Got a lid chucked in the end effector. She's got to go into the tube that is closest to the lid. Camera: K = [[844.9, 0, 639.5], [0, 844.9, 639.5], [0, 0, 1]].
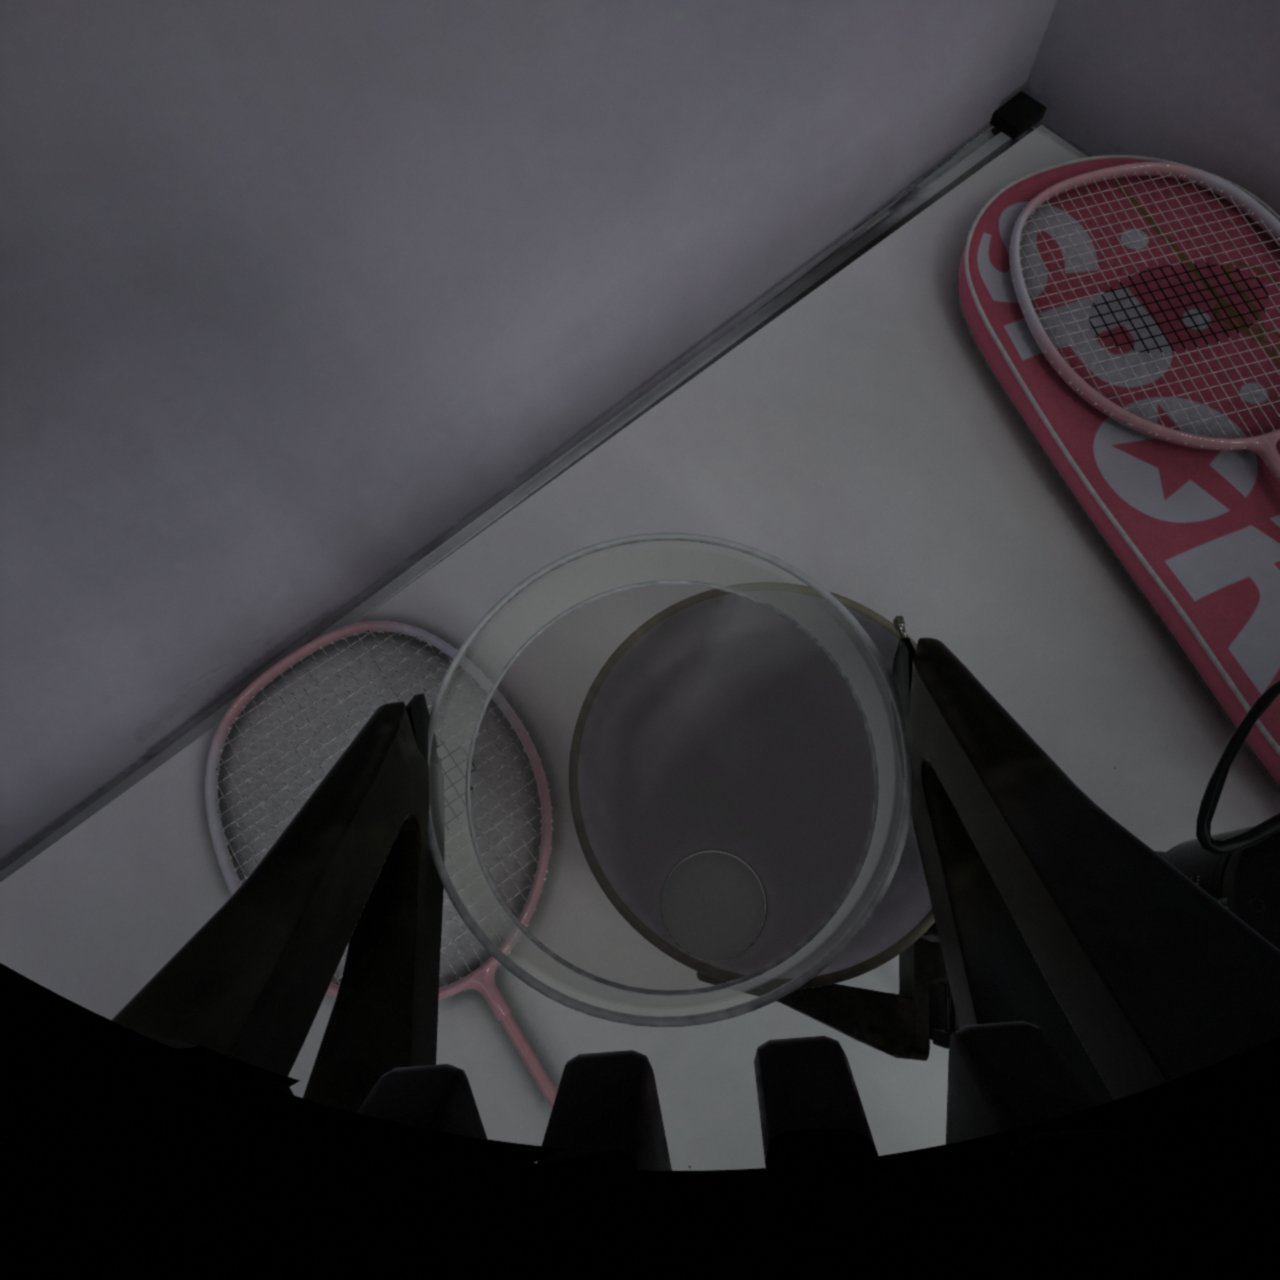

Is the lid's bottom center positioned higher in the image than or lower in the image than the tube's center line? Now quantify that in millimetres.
lower, 2.4 mm
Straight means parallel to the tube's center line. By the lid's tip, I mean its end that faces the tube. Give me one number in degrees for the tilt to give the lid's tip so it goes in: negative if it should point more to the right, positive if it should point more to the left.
+3°
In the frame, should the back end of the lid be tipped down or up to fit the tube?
up
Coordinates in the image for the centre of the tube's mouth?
(771, 768)
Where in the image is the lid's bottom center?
(667, 772)
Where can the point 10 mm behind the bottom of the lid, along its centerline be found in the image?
(661, 761)
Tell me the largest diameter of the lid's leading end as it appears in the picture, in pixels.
416 px
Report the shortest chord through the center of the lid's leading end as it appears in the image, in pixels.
411 px
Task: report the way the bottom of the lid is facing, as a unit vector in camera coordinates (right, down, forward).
[0.11, 0.31, 0.95]
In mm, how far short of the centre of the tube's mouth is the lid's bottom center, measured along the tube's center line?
Unclear when looking along the axis: about 4 to 19 mm. A look from the side would help.
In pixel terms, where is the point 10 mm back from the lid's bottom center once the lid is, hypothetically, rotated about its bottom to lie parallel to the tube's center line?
(664, 758)
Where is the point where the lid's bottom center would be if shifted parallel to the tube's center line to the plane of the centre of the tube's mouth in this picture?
(668, 784)
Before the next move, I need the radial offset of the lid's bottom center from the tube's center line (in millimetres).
16.5 mm
